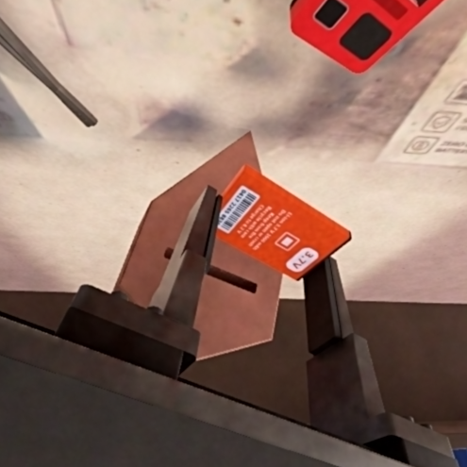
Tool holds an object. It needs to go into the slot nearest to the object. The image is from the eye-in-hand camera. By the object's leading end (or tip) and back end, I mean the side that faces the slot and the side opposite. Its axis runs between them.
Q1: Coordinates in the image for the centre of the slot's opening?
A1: [212, 271]

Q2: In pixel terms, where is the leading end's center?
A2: [251, 252]

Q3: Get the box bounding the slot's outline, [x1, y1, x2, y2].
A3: [163, 246, 257, 294]

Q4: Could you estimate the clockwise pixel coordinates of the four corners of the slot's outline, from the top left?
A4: [166, 246], [257, 284], [255, 294], [163, 257]

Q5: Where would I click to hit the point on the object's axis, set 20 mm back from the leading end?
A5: [279, 225]

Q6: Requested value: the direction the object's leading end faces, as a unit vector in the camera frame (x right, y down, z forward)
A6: [-0.53, 0.52, 0.67]

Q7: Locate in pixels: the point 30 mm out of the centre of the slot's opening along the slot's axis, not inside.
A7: [238, 250]

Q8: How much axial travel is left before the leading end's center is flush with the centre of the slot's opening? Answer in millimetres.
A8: 34 mm

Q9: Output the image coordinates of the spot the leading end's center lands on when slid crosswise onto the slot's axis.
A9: [242, 247]

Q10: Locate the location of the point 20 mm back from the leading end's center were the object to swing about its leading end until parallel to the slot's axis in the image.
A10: [276, 235]

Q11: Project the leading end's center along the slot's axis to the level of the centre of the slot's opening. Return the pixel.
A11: [221, 275]

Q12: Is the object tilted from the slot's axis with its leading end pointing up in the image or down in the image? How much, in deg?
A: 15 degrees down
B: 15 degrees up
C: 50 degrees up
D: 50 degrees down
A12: A

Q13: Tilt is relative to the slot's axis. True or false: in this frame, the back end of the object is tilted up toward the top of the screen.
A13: True

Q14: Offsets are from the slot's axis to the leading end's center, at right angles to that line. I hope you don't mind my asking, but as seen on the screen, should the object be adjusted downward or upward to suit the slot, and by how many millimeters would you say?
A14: Upward, 2 mm

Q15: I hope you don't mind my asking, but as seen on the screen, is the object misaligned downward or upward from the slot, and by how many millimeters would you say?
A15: Downward, 2 mm

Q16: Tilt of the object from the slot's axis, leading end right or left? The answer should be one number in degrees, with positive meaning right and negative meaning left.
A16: -7

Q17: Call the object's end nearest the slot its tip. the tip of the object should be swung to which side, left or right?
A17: right

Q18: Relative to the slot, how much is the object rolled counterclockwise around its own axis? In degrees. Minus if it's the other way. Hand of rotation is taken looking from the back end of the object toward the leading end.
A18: -4

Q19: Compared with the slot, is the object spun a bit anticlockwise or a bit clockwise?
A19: clockwise

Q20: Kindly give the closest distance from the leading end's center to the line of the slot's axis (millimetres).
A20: 5
